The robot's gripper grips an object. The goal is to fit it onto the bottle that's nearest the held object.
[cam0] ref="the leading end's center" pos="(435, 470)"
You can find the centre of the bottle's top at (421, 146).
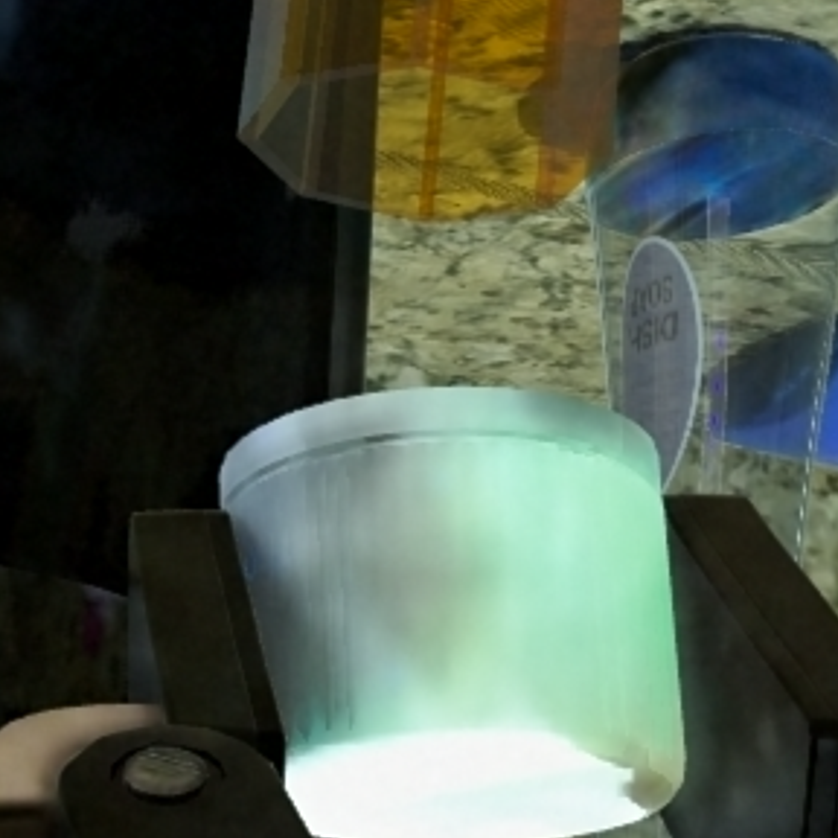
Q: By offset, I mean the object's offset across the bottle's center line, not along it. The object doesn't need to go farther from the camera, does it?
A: No, it doesn't.
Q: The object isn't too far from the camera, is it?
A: Yes, it is.
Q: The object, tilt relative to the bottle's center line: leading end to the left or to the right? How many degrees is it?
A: 7 deg left
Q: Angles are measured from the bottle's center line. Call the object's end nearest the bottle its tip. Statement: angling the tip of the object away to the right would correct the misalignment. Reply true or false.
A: true
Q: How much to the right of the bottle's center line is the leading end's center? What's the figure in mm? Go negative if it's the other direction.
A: 3.2
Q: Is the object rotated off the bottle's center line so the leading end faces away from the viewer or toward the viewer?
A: Away
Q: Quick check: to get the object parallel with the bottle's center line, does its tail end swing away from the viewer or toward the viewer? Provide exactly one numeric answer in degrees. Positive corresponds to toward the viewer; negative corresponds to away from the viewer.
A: -4
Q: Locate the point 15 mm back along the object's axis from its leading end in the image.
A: (443, 667)
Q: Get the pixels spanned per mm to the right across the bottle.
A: 13.9
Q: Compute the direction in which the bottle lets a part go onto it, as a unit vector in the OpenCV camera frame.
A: [0.13, -0.94, 0.31]
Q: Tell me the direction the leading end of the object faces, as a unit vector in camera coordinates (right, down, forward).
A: [0.02, -0.92, 0.39]
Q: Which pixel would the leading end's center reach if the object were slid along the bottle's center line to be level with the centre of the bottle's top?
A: (459, 204)
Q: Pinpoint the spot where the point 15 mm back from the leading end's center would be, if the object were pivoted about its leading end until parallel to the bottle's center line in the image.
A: (417, 670)
